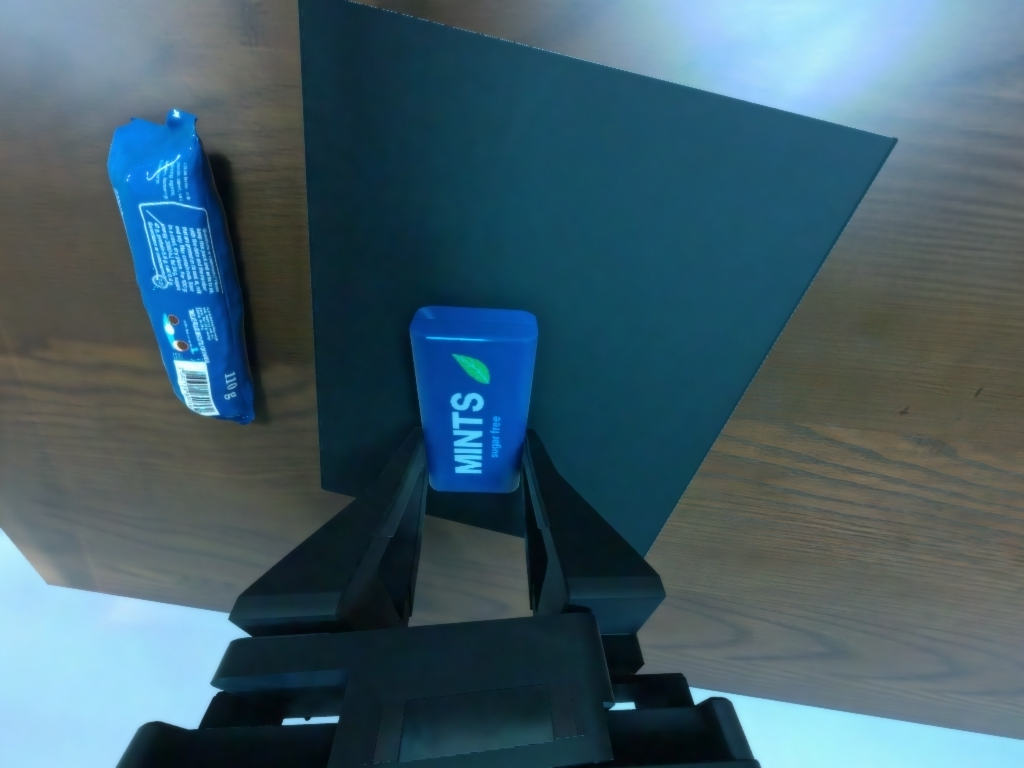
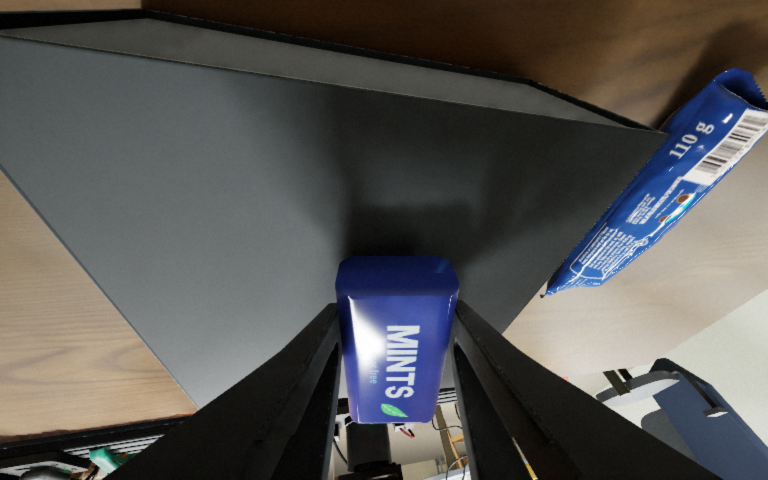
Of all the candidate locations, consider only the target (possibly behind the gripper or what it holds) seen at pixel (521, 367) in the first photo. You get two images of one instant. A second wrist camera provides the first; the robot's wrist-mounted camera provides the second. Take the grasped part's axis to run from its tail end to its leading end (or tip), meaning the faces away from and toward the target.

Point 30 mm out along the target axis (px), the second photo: (358, 388)
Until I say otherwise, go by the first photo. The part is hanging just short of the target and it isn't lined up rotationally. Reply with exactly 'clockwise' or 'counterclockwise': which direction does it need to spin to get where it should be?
clockwise
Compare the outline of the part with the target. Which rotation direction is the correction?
Clockwise
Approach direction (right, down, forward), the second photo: [-0.14, -0.66, 0.74]
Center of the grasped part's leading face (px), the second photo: (392, 327)
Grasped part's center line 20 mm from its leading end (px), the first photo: (473, 427)
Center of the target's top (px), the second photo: (354, 321)
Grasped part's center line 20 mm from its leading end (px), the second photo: (394, 368)
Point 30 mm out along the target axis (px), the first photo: (514, 401)
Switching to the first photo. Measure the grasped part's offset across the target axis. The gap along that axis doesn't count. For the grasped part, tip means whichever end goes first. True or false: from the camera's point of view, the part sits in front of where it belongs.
False
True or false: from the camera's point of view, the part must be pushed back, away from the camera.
False
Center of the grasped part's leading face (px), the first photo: (477, 393)
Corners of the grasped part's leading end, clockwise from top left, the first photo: (425, 303), (529, 309), (513, 456), (439, 453)
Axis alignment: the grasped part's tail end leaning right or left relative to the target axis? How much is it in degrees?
Right, 10°
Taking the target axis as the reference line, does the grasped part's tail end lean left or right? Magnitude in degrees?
Right, 10°
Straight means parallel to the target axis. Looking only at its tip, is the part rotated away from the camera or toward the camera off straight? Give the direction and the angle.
Toward the camera, 9°
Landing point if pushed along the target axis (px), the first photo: (481, 382)
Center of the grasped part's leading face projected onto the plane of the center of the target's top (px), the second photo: (389, 307)
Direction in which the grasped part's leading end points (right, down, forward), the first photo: [-0.02, -0.61, 0.79]
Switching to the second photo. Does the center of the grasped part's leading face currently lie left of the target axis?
No
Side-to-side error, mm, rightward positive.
17 mm
